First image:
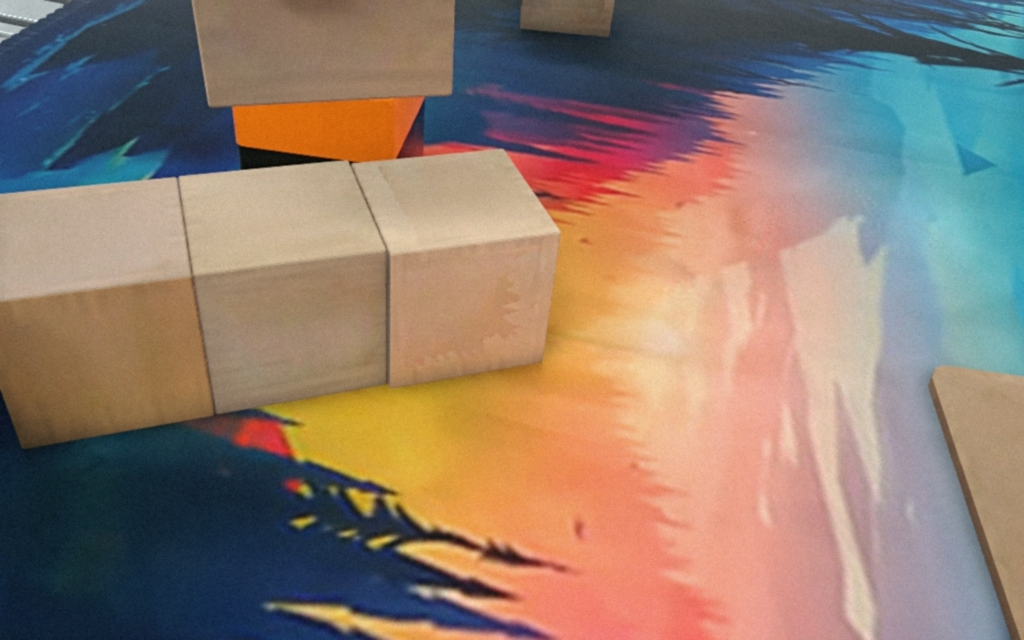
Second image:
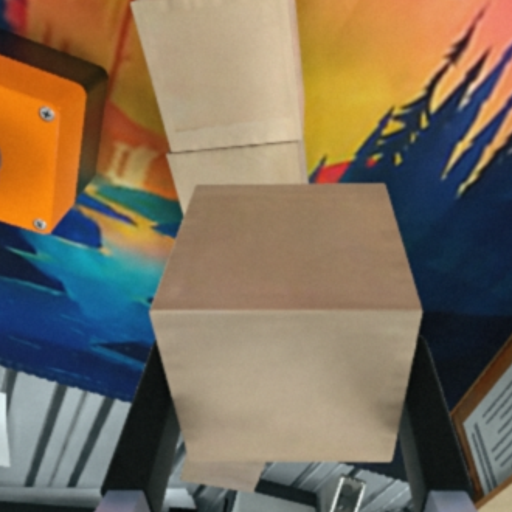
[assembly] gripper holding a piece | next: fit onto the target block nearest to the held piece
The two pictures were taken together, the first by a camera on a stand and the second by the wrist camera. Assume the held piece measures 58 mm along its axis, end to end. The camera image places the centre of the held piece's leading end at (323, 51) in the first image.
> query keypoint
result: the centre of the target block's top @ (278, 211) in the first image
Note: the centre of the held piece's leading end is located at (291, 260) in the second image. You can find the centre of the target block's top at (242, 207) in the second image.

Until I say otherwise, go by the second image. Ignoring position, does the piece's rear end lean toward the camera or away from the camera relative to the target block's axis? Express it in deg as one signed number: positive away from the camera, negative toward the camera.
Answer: 1
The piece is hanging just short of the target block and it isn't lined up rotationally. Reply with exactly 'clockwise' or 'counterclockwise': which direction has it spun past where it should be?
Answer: clockwise
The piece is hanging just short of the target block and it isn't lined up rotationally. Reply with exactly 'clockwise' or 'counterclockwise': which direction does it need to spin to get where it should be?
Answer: counterclockwise
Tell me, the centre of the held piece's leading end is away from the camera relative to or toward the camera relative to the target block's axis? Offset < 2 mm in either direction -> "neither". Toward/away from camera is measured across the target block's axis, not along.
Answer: toward
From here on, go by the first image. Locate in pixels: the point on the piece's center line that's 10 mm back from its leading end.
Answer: (320, 15)
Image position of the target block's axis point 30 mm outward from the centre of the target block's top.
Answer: (270, 128)
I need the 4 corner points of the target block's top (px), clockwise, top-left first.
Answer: (176, 175), (348, 158), (388, 249), (192, 275)
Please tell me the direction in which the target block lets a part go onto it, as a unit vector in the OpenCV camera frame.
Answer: [-0.09, 0.78, 0.62]
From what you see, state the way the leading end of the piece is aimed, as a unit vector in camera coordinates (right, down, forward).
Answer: [-0.07, 0.76, 0.64]
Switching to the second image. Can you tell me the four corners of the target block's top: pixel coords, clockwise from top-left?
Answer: (164, 154), (297, 140), (310, 254), (196, 263)
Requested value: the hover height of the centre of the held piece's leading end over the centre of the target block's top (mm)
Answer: 65 mm
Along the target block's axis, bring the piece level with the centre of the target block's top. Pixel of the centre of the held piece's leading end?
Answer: (296, 177)
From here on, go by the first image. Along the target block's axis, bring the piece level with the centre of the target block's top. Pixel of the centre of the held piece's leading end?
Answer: (332, 252)
